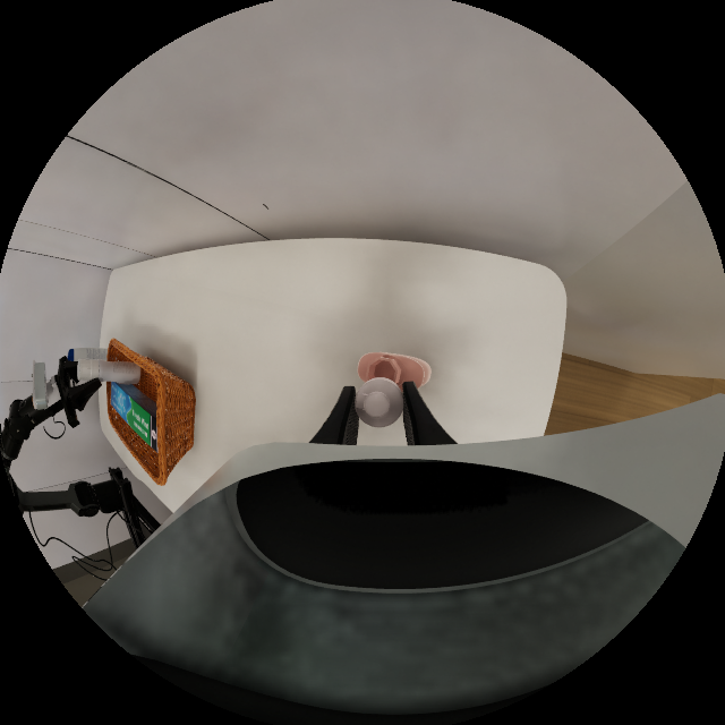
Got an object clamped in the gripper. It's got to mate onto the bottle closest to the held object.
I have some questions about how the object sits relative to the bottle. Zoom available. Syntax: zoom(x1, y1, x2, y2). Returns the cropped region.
zoom(350, 340, 470, 460)
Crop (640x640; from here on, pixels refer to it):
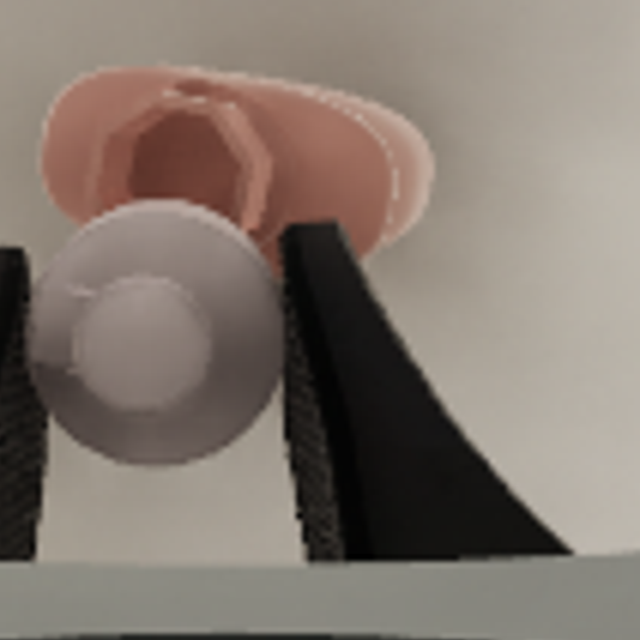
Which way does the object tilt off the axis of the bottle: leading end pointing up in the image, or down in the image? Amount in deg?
Up, 2°
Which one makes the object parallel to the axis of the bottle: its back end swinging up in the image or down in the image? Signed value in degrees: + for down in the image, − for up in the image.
-2
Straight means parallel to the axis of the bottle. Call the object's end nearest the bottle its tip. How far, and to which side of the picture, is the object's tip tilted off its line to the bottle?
11° to the left
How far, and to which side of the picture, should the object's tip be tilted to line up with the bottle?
11° to the right
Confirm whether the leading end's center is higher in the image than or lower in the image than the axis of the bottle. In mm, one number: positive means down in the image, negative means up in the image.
+14.3
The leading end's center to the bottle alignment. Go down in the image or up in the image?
Up
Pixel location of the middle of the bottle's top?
(168, 178)
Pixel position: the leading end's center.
(161, 317)
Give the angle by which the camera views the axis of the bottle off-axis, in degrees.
14°
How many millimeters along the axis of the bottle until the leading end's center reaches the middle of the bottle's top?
Can't tell exactly when looking along the axis: about 0 to 16 mm. A side view would settle it.
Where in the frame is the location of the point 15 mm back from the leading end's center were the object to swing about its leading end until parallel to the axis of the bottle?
(123, 339)
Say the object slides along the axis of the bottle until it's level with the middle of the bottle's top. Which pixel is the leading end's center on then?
(186, 303)
